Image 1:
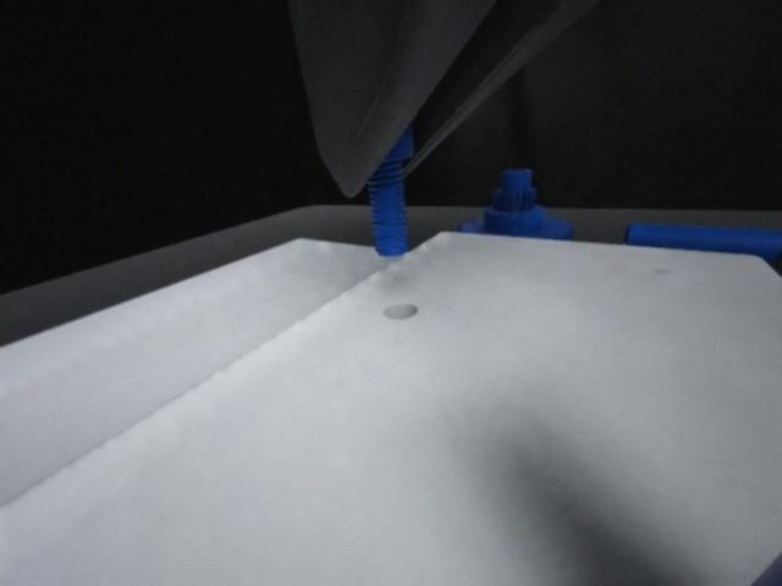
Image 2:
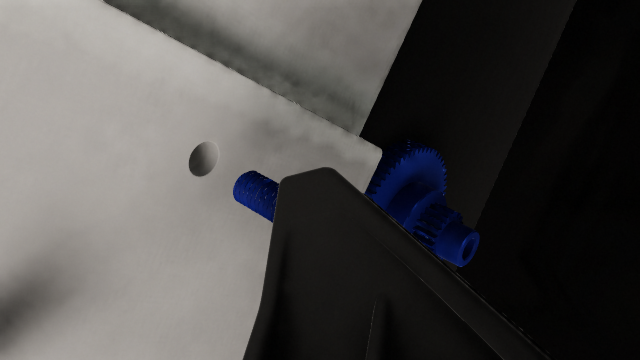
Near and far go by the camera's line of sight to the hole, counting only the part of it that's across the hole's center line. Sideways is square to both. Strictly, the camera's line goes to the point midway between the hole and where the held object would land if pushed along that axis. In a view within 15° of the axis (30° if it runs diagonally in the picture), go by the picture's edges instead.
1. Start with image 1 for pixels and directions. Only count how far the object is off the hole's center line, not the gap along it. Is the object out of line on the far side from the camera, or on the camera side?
On the camera side, 2 mm.

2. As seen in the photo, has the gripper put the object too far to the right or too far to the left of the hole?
It has put it too far to the left.

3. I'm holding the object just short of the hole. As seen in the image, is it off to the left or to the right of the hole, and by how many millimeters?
To the left, 1 mm

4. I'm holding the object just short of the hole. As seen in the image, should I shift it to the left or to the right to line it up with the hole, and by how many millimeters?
To the right, 1 mm
